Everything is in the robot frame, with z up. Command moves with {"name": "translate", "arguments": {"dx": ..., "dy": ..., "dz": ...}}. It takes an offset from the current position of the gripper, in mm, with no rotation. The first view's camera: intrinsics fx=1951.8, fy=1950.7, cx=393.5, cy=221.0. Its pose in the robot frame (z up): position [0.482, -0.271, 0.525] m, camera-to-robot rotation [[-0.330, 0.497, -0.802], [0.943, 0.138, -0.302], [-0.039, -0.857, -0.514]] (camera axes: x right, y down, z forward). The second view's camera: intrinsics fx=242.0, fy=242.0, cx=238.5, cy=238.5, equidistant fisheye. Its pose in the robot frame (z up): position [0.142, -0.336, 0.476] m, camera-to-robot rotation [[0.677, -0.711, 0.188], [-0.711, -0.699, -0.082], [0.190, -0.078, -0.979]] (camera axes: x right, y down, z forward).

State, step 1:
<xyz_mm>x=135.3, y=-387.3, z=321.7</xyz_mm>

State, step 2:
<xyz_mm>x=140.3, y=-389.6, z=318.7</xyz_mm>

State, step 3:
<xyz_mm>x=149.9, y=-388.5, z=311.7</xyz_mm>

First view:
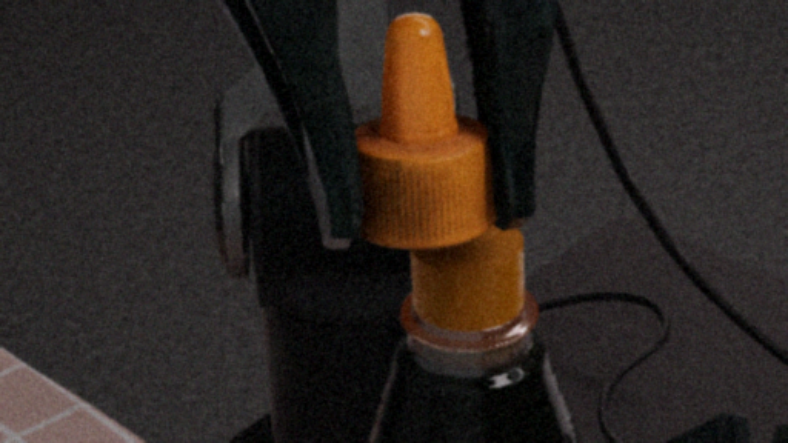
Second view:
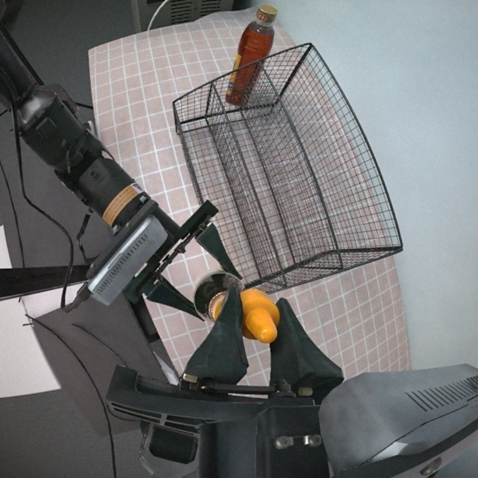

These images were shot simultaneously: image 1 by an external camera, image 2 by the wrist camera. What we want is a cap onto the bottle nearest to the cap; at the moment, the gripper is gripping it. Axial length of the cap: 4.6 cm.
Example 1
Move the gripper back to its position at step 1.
{"name": "translate", "arguments": {"dx": -14.6, "dy": 1.2, "dz": 10.0}}

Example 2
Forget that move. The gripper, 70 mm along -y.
{"name": "translate", "arguments": {"dx": 0.0, "dy": -70.0, "dz": 0.0}}
